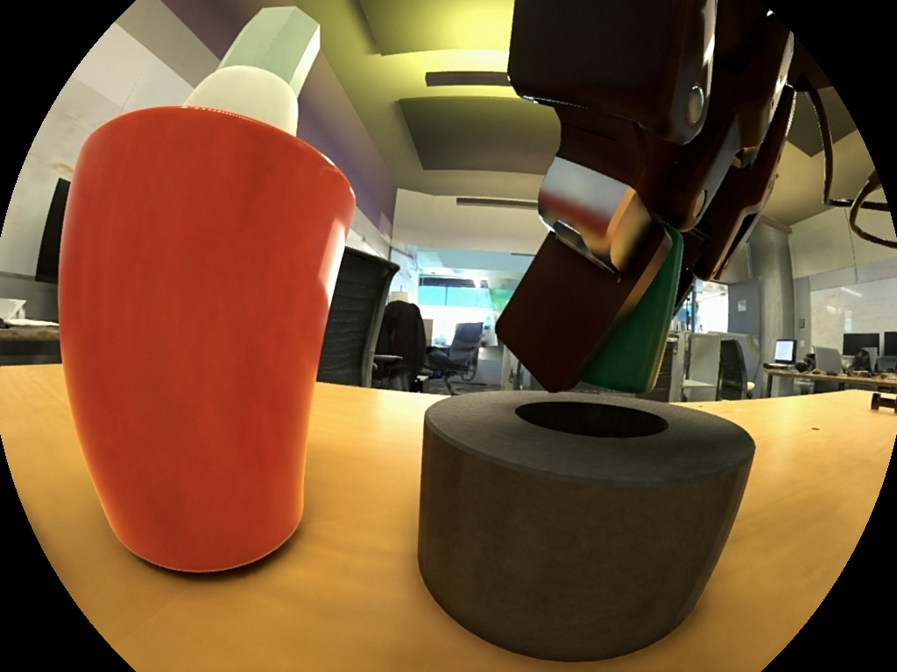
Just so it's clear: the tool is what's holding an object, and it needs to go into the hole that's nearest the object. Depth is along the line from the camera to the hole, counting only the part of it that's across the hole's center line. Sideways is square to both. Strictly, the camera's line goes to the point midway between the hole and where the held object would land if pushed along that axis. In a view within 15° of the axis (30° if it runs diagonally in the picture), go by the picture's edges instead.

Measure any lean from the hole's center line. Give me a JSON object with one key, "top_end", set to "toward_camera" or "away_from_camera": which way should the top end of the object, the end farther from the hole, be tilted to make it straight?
{"top_end": "away_from_camera"}
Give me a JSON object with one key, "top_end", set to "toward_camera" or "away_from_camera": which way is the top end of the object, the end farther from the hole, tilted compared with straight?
{"top_end": "toward_camera"}
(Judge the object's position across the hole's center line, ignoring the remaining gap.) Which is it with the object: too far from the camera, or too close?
Too far from the camera, 6.1 mm.
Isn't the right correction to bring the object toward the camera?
Yes
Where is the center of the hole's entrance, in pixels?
[592, 415]
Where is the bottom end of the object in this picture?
[588, 372]
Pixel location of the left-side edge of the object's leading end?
[525, 353]
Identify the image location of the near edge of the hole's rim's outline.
[590, 436]
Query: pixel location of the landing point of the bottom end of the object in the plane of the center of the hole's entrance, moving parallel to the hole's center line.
[584, 410]
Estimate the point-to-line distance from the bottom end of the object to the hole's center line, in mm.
6.4 mm
